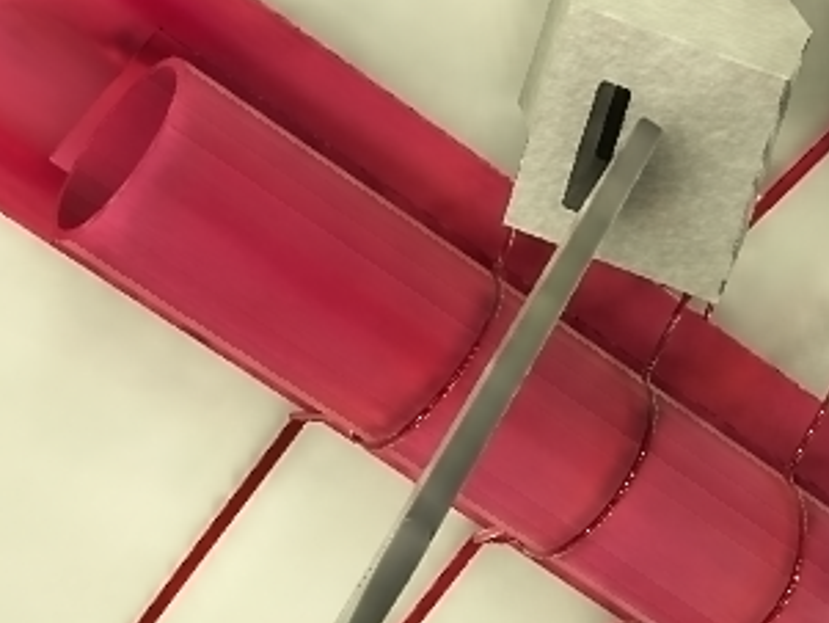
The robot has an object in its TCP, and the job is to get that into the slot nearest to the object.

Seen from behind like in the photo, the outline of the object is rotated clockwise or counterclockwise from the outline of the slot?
clockwise
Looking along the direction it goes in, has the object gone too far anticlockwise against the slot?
No
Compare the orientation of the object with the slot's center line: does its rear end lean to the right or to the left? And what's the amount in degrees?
1° right
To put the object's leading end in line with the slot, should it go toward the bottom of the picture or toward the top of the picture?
Up
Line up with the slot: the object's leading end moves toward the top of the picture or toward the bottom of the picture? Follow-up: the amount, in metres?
0.002 m up
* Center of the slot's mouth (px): (596, 148)
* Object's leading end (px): (624, 165)
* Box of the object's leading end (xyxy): [585, 114, 664, 216]
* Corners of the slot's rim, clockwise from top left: (600, 78), (633, 90), (593, 218), (560, 206)
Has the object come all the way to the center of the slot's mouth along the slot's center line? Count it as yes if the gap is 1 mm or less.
Yes
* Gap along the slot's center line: 0.000 m
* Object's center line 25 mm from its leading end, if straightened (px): (584, 230)
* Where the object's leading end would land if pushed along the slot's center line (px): (625, 164)
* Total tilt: 1°
